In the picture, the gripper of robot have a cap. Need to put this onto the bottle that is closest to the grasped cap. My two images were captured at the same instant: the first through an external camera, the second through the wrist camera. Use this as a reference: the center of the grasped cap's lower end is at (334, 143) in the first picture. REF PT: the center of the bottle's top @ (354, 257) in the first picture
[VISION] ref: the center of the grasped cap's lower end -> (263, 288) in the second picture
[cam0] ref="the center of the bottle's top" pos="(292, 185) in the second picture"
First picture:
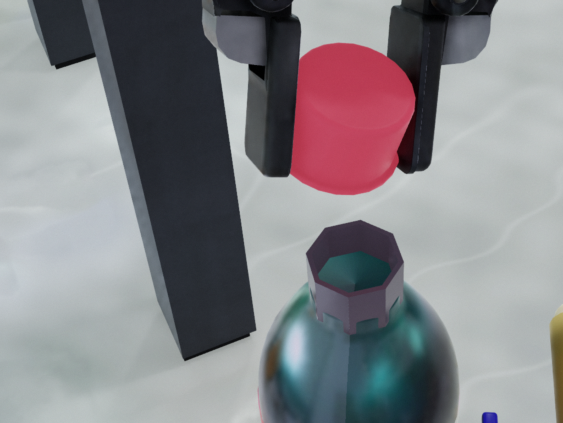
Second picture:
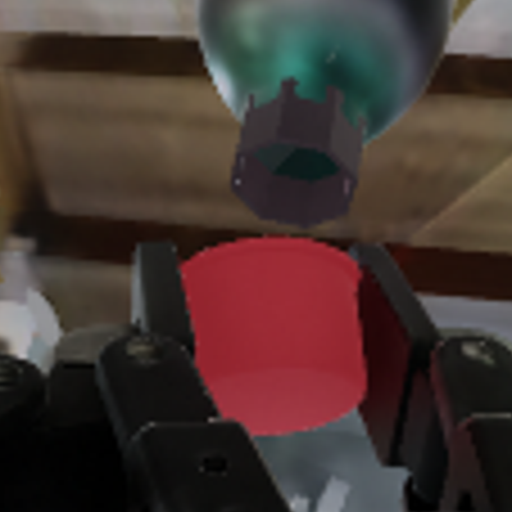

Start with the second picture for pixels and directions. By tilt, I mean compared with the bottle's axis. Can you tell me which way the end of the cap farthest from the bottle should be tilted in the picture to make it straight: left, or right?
Left
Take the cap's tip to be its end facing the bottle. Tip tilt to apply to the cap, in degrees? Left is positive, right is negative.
-13.7°
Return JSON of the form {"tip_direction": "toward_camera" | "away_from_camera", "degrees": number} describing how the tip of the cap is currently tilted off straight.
{"tip_direction": "toward_camera", "degrees": 7.1}
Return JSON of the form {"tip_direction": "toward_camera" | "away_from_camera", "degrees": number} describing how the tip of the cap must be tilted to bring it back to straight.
{"tip_direction": "away_from_camera", "degrees": 7.1}
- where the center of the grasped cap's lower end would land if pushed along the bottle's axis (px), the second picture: (290, 147)
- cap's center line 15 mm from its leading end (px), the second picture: (269, 369)
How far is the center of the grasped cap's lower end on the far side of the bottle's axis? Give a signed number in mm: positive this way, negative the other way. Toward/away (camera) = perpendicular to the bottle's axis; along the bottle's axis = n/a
-10.0
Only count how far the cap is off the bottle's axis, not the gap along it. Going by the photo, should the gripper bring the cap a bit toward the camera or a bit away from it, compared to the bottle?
A bit away from the camera, 10.0 mm.
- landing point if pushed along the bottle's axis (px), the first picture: (337, 231)
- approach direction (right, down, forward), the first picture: [0.06, 0.65, 0.75]
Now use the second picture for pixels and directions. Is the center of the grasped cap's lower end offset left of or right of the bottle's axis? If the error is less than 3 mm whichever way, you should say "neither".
neither
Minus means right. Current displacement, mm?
1.6 mm
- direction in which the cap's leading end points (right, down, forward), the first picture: [-0.20, 0.60, 0.78]
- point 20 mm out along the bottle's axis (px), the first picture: (353, 207)
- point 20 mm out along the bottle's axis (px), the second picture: (277, 263)
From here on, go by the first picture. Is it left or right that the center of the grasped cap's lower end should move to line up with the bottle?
right
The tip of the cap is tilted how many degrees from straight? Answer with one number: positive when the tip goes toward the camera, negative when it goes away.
-3.1°
